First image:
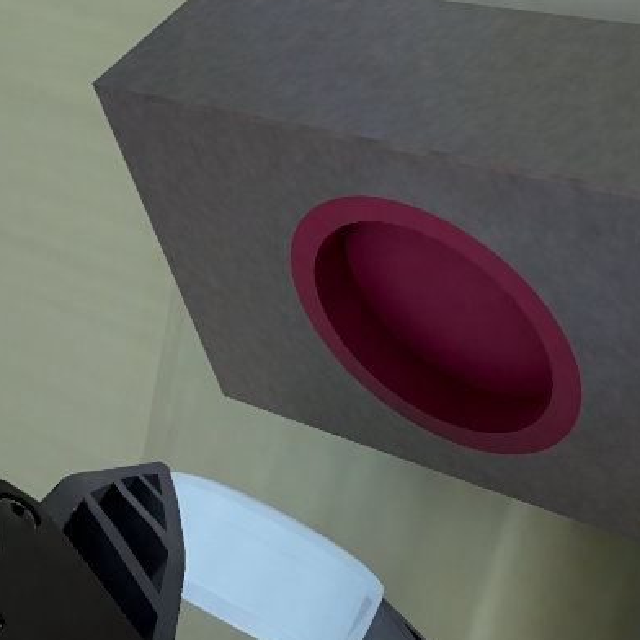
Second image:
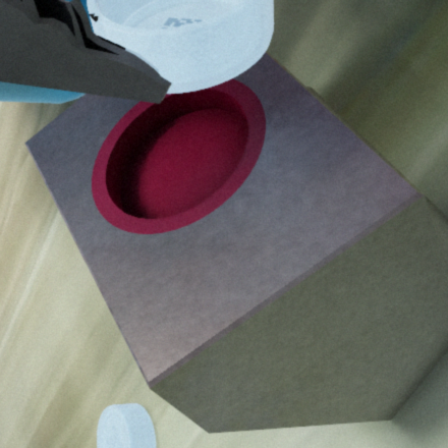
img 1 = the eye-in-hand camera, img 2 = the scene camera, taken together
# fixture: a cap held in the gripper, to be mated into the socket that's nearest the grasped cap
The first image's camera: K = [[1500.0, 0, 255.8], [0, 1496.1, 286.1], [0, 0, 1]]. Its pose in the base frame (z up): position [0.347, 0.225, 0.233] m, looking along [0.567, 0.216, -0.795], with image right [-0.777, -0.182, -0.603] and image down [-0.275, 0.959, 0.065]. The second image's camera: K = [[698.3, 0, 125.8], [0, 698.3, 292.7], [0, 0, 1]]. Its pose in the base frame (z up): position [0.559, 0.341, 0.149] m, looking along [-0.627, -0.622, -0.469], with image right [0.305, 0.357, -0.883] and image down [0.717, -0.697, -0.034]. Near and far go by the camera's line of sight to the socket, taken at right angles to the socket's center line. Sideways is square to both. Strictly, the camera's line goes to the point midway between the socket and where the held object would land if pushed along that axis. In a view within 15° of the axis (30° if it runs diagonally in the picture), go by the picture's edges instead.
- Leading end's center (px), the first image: (276, 528)
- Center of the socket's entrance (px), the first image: (428, 331)
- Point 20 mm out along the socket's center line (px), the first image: (342, 435)
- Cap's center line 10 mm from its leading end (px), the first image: (240, 597)
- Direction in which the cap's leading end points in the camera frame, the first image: [0.47, -0.84, 0.27]
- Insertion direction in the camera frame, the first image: [0.59, -0.63, 0.50]
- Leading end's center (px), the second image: (186, 44)
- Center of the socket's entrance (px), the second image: (173, 151)
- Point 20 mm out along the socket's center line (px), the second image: (131, 93)
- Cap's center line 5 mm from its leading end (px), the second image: (182, 19)
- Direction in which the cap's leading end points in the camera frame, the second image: [0.20, 0.62, 0.76]
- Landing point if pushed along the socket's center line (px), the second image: (240, 136)
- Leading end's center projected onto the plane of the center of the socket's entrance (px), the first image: (393, 384)
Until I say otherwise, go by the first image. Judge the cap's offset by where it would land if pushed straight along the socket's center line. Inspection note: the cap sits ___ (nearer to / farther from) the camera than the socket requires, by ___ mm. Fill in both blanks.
Farther from, 16 mm
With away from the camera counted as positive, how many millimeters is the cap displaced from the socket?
16 mm
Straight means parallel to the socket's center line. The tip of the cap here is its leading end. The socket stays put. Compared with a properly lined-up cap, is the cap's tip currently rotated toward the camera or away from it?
The tip is rotated 15° toward the camera.
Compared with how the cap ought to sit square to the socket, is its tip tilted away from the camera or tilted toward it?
Toward it
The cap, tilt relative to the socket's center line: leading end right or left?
Left
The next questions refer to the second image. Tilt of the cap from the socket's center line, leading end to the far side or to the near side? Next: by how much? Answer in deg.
1 deg to the near side
